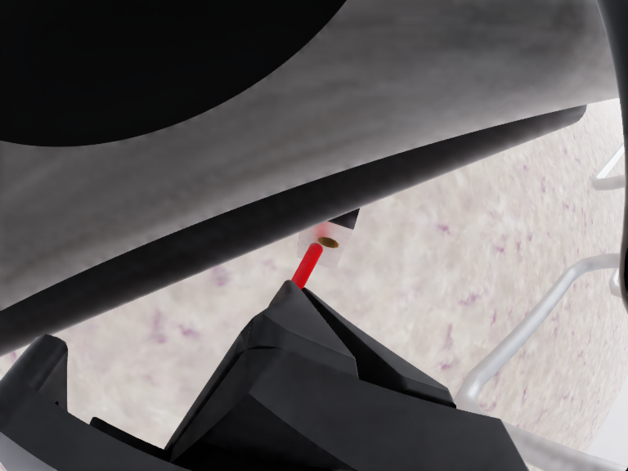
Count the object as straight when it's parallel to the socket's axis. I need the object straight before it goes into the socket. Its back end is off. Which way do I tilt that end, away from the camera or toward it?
Toward the camera.
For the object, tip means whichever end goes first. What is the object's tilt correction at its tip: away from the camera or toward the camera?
The tip needs 7° away from the camera.
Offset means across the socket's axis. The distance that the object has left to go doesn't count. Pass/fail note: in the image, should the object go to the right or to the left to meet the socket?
To the right
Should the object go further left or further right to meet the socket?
right
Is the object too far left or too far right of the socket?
left
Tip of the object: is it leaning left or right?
Right.
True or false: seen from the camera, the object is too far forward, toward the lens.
False
